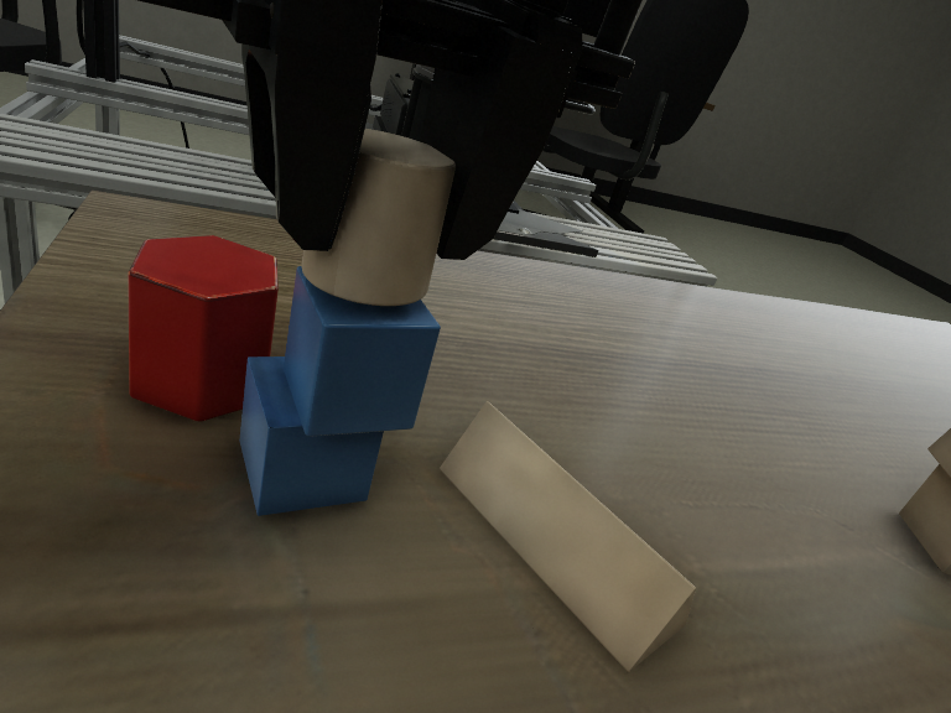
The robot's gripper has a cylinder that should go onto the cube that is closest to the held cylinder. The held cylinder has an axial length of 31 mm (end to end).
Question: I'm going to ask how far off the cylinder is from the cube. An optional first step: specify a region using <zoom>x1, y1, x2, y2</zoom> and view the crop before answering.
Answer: <zoom>200, 70, 510, 380</zoom>
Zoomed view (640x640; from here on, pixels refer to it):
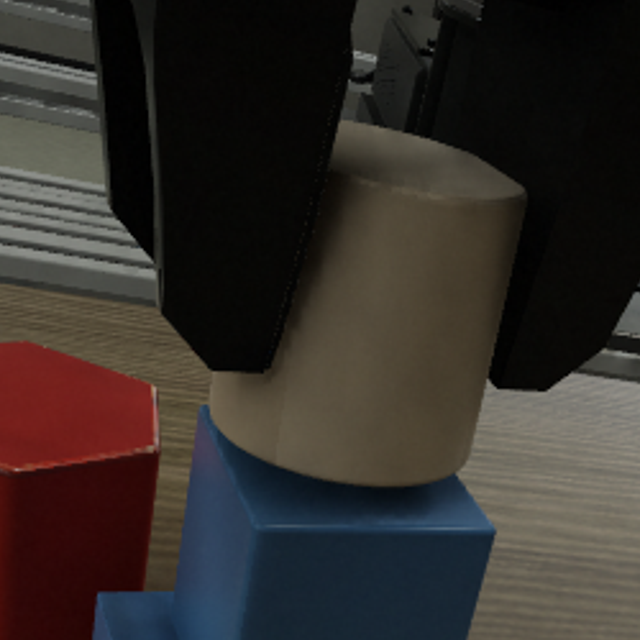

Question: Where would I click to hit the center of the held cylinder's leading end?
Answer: [341, 431]

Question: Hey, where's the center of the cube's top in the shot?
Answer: [345, 464]

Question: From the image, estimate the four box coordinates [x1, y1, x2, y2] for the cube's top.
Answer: [195, 400, 502, 530]

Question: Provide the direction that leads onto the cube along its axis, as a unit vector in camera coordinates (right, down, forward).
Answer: [-0.26, 0.84, 0.48]

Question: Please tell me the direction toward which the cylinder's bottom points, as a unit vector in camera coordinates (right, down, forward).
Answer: [-0.24, 0.86, 0.46]

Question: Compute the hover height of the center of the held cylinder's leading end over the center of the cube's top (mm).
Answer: 3.1 mm

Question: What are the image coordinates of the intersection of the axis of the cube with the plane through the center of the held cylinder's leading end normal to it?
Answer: [350, 439]

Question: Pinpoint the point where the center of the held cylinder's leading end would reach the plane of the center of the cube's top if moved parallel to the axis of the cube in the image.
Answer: [337, 455]

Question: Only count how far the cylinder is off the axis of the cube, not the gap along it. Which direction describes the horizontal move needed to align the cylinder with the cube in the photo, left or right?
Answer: Right

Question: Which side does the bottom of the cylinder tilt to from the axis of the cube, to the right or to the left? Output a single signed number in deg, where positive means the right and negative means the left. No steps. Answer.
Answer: +1.0

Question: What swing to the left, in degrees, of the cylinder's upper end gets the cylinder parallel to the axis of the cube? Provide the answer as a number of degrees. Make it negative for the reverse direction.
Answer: -1.0

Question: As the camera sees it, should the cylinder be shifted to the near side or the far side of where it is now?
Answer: the near side

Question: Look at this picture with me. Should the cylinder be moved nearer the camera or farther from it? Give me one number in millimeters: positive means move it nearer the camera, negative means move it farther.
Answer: +1.7 mm

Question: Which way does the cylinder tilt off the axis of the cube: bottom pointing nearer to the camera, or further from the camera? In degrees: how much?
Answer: nearer, 1.6°

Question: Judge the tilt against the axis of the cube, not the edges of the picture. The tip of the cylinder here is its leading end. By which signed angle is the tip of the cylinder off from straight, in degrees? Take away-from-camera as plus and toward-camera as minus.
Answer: -1.6°
